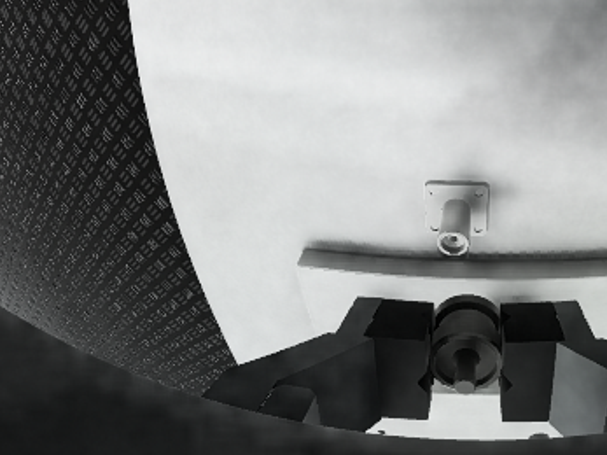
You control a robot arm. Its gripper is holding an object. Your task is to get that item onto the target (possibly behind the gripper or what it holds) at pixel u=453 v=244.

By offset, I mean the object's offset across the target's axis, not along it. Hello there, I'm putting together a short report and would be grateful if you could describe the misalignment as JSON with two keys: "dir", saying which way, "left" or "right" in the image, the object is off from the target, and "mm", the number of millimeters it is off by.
{"dir": "right", "mm": 4}
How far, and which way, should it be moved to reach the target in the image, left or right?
4 mm left
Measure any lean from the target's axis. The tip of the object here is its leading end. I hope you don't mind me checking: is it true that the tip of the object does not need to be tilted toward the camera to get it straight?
No
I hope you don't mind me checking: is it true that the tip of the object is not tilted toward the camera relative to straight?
Yes
